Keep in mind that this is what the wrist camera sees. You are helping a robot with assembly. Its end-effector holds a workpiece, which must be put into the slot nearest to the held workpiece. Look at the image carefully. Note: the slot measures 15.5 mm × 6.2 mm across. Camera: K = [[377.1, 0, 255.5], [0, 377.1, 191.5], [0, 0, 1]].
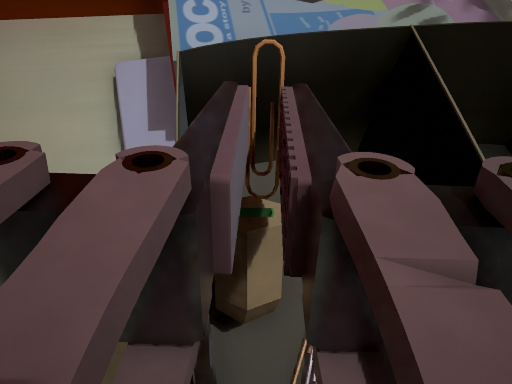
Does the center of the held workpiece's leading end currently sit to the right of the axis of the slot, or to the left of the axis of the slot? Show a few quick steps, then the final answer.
Leading end at (261, 198), slot at (248, 212)
Gap along the axis ≈ 6.3 mm
Pushed straight in, it lands at (261, 216)
Its miss has a component of 12.5 px to the right
Scale that way ≈ 3.04 px/mm
Offset = 12.5 / 3.04 = 4.1 mm
Answer: right

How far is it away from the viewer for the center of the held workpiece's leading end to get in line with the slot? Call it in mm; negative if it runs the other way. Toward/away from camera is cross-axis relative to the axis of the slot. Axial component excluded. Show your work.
Leading end at (261, 198), slot at (248, 212)
Gap along the axis ≈ 6.3 mm
Pushed straight in, it lands at (261, 216)
Its miss has a component of 4.2 px toward the viewer
Scale that way ≈ 1.41 px/mm
Offset = 4.2 / 1.41 = 3.0 mm
Answer: +3.0

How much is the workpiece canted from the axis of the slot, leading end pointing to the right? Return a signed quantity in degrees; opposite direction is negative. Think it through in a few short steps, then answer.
Leading end at (261, 198)
30 mm back along its center line: (264, 104)
If it were straight, that would be at (263, 103)
The difference has a component of 1.3 px to the right
At about 3.49 px/mm, that's 1.3 / 3.49 = 0.4 mm
Its back end leans asin(0.4 / 30) = 1° that way, so its leading end points to the left
Answer: -1

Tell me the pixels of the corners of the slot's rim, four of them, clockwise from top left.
(226, 207), (272, 208), (272, 216), (224, 215)

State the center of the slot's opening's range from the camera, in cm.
12.6 cm

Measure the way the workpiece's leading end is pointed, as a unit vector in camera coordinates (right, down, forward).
[-0.02, 0.91, 0.41]
